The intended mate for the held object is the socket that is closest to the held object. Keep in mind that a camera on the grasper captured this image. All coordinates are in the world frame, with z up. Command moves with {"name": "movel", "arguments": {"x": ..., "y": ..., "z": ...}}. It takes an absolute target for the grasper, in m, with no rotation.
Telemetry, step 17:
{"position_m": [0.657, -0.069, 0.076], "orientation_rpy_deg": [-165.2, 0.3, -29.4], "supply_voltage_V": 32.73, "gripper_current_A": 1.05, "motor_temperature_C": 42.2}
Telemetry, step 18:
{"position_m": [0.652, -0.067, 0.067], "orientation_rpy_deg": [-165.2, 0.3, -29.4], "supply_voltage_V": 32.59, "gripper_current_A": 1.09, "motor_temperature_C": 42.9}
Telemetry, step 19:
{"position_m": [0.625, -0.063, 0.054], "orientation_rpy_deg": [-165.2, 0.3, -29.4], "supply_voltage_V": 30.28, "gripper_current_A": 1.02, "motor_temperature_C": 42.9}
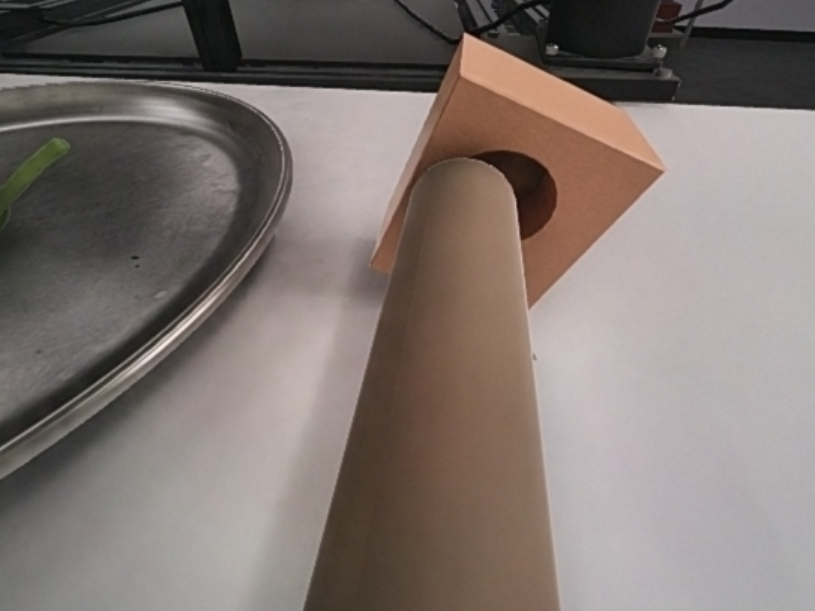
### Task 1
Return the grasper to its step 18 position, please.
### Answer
{"name": "movel", "arguments": {"x": 0.652, "y": -0.067, "z": 0.067}}

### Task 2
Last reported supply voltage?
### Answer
30.28 V

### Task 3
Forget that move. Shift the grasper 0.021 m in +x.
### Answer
{"name": "movel", "arguments": {"x": 0.646, "y": -0.063, "z": 0.054}}
